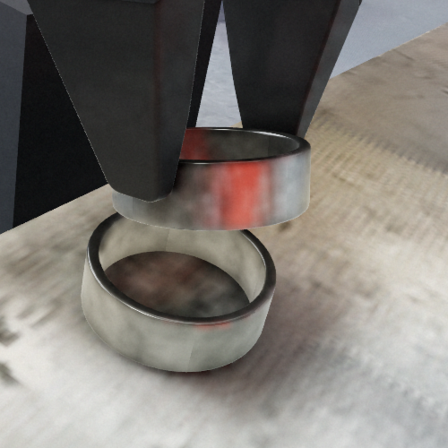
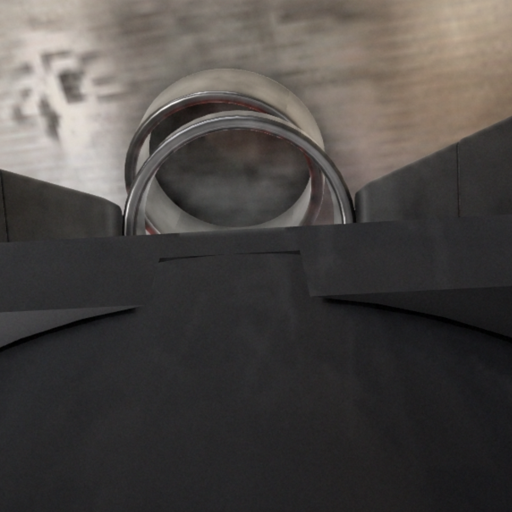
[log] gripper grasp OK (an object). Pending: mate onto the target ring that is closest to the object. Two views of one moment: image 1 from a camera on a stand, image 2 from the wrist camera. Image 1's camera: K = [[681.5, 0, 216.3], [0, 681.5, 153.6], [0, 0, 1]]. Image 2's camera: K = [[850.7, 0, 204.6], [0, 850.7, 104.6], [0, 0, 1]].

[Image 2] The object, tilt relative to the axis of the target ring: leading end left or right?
Left

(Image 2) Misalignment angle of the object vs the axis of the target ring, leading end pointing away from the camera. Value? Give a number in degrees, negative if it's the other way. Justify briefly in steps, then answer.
If it were straight, the object would be seen about 32° from end-on
It's seen about 11° from end-on
Its tail end leans 32 - 11 = 21° toward the camera, so its leading end points away from the camera
=> +21
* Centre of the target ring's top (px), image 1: x=183, y=256
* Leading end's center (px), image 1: x=211, y=202
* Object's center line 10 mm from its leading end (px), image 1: x=211, y=151
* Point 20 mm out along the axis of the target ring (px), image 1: x=202, y=170
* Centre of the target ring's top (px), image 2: x=221, y=184
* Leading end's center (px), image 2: x=238, y=218
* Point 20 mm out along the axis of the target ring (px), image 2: x=205, y=241
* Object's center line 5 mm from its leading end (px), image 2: x=238, y=223
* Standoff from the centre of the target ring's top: 11.5 mm
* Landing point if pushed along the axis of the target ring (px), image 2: x=245, y=186
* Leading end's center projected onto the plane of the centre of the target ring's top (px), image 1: x=200, y=248

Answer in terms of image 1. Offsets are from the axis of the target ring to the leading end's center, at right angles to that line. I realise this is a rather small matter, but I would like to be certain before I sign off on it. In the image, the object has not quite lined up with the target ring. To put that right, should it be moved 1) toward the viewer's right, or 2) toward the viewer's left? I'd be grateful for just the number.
2

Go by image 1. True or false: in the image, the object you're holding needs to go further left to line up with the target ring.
True
